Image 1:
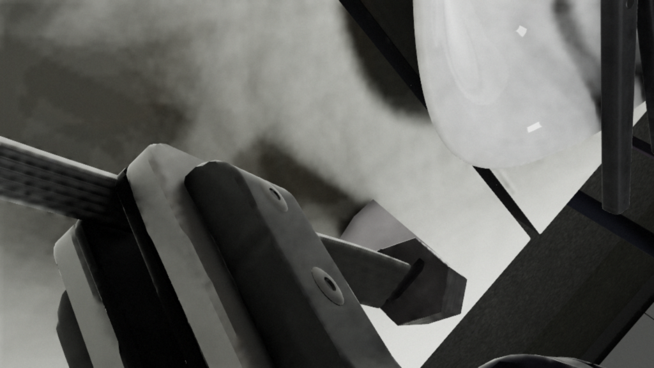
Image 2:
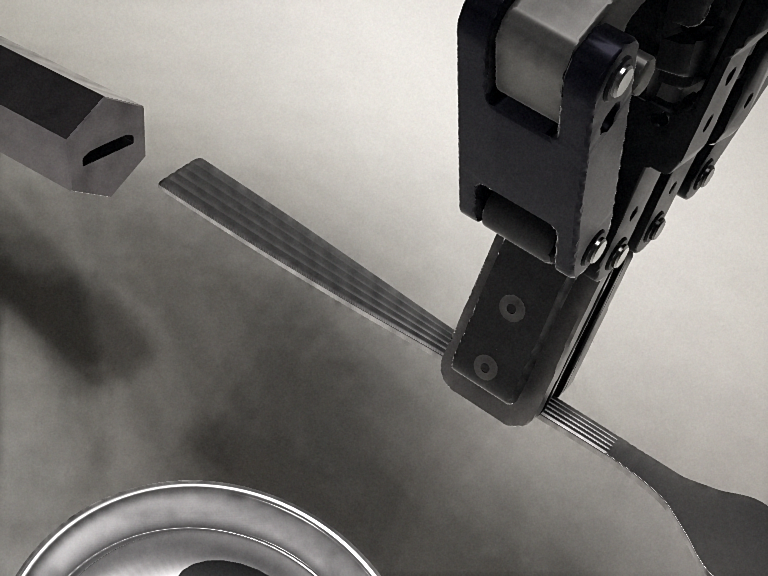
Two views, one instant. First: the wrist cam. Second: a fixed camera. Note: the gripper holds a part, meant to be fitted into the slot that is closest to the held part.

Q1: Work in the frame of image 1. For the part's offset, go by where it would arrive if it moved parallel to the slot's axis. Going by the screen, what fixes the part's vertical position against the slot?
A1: Bring it higher

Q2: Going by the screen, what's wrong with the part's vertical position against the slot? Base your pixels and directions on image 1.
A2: It's low

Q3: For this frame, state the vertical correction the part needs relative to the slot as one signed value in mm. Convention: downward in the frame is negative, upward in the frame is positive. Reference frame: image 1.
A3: +3 mm

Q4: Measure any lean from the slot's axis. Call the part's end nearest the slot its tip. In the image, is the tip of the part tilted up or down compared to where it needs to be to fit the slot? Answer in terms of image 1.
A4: down

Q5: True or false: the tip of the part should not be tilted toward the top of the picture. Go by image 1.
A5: False

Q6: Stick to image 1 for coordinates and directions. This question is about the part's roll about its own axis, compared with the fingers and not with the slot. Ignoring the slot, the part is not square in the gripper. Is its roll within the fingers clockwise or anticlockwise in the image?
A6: Anticlockwise

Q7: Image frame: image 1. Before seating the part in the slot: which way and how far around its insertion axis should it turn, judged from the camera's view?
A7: clockwise 3°

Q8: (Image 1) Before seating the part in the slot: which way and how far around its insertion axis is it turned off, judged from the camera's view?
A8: counterclockwise 3°

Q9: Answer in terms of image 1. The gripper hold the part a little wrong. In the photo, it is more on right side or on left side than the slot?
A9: Right side

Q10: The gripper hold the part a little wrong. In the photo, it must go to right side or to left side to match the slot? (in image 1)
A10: Left side

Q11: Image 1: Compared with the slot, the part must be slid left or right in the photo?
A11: Left

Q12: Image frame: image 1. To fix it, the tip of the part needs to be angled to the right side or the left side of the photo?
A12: It needs to be angled to the left side.

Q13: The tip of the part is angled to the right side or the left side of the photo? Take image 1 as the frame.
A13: It is angled to the right side.

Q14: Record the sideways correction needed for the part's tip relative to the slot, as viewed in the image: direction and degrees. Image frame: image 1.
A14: Left, 11°
